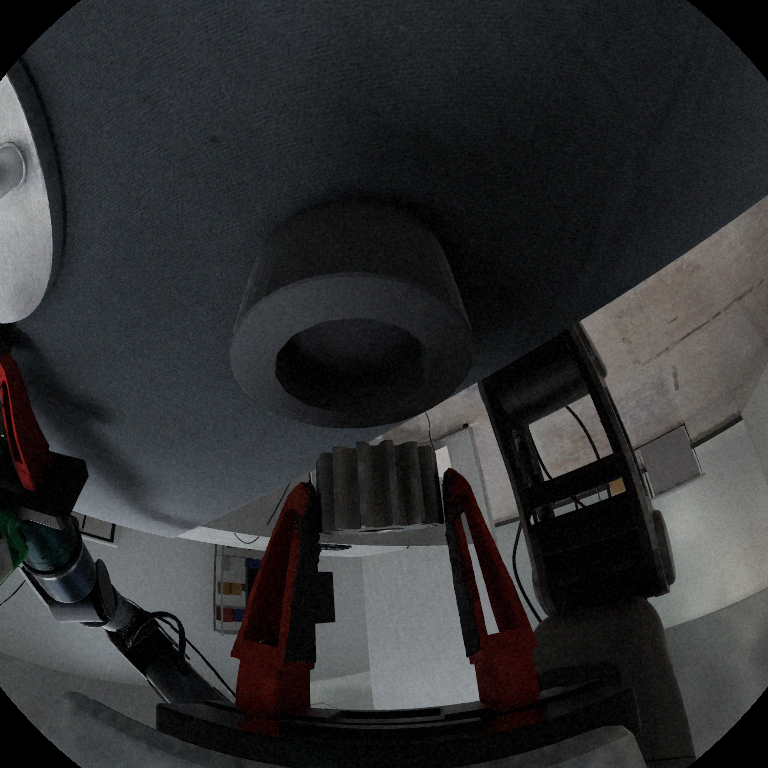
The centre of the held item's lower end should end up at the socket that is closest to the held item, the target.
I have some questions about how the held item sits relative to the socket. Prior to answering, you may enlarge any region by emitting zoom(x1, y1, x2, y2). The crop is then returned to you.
zoom(170, 260, 530, 620)
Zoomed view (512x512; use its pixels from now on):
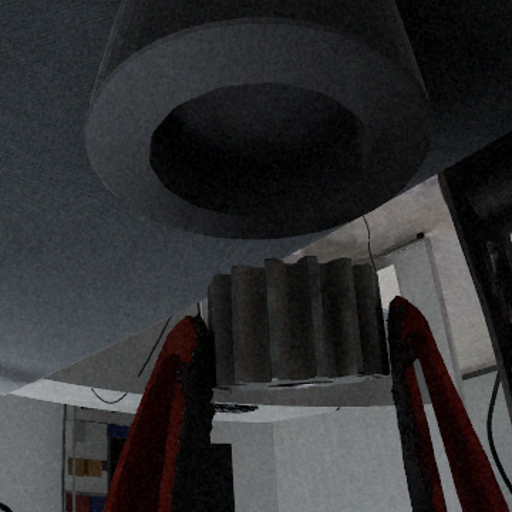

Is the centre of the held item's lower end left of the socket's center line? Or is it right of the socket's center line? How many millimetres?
6 mm right

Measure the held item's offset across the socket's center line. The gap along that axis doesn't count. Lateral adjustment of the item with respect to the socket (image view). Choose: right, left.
Left

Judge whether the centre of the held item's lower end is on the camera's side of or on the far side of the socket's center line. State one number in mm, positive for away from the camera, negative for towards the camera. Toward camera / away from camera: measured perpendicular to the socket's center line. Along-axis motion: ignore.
36

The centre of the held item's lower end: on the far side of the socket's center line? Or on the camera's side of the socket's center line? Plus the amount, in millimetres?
36 mm to the far side

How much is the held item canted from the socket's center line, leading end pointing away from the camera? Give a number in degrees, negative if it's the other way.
-6

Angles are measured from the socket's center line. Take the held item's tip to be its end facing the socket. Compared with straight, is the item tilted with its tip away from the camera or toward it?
It's tilted with its tip toward the camera.

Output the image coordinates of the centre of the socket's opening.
(260, 162)

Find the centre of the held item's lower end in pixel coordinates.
(292, 282)

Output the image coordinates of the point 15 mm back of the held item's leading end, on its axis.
(297, 341)

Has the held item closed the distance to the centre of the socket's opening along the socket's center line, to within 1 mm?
no

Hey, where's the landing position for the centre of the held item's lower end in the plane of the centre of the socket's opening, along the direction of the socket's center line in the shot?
(289, 242)

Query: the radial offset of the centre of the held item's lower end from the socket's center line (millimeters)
37
